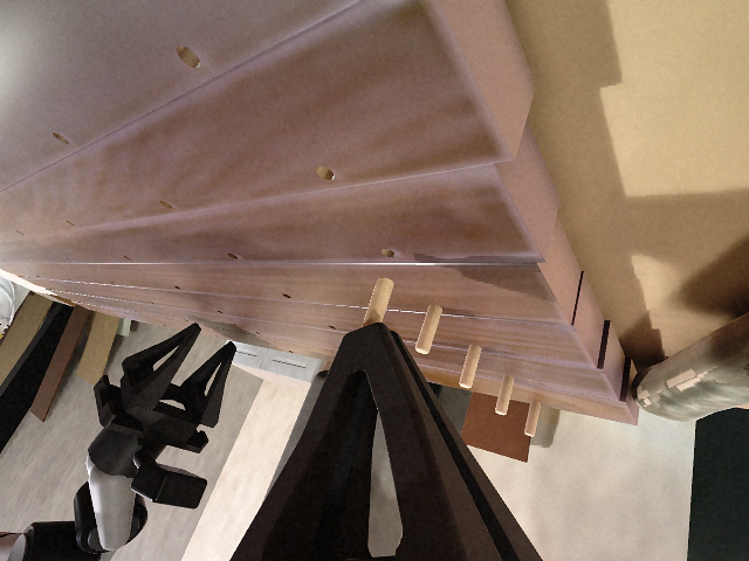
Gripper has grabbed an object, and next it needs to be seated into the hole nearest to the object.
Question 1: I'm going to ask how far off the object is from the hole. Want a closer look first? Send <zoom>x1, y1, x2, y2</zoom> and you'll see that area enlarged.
<zoom>320, 240, 440, 360</zoom>
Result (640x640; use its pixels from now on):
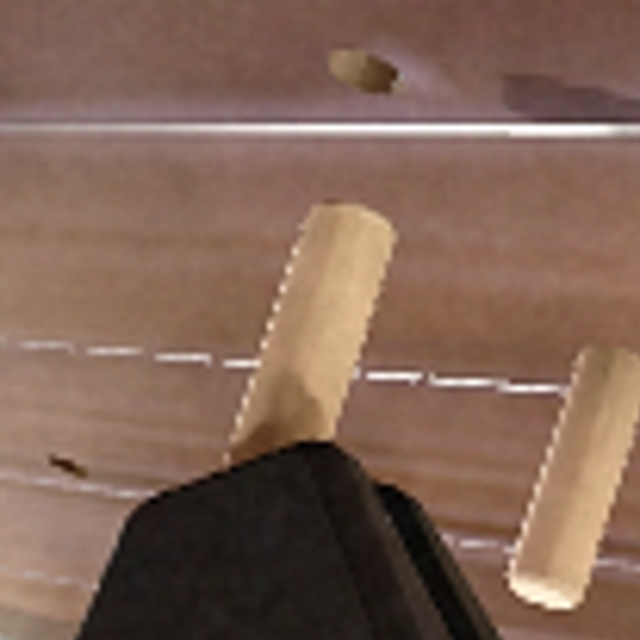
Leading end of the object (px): [354, 216]
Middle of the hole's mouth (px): [366, 73]
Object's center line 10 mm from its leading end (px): [305, 366]
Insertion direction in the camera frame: [0.34, -0.87, 0.37]
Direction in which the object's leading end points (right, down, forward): [0.31, -0.90, 0.32]
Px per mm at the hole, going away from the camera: 6.8
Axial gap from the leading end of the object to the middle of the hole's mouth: 10.5 mm
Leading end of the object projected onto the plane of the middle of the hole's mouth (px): [409, 73]

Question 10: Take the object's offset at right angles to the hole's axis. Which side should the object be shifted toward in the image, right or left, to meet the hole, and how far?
Left, 2.5 mm

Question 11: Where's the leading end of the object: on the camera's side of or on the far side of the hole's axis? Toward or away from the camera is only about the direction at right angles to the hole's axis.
Camera's side

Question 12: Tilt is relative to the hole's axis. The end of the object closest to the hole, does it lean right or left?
It leans left.

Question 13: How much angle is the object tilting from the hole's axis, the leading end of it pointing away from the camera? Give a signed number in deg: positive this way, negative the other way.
-3
